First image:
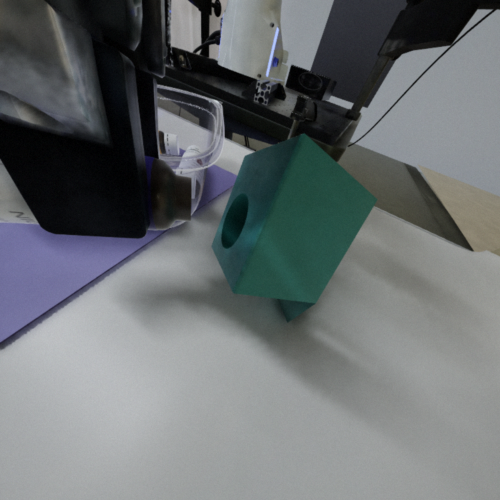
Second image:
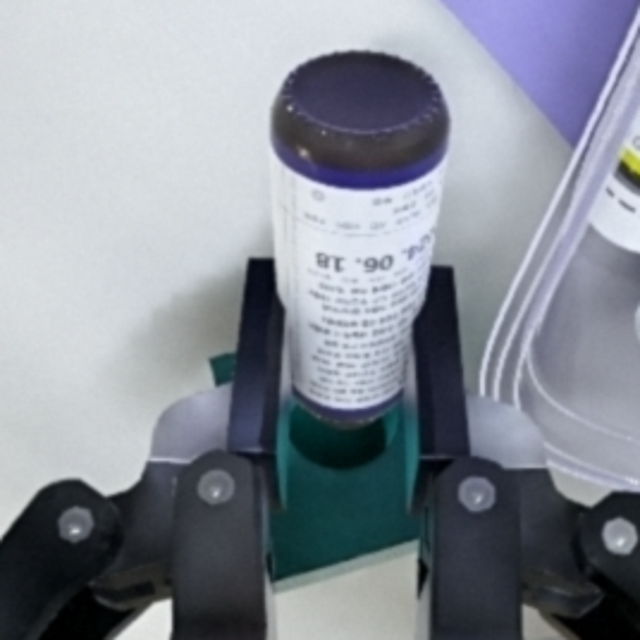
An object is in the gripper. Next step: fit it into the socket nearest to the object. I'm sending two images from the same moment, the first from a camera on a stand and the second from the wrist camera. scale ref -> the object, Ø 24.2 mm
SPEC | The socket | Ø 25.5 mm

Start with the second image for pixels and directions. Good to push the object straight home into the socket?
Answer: Not yet. Tilt the object's rear end 5° to the right and 15° nearer to the camera, pivoting on its leading end. Move the object 2 mm further from the camera. Then push it straight in.
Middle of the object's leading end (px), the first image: [190, 200]
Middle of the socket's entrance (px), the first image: [233, 221]
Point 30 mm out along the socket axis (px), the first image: [157, 192]
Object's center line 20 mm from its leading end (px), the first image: [127, 192]
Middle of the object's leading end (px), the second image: [346, 394]
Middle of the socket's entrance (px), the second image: [340, 412]
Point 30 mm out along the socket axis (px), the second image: [350, 366]
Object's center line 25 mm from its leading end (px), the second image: [349, 313]
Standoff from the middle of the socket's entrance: 19 mm
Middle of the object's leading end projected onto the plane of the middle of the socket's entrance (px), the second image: [340, 421]
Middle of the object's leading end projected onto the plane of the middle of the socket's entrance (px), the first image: [235, 217]
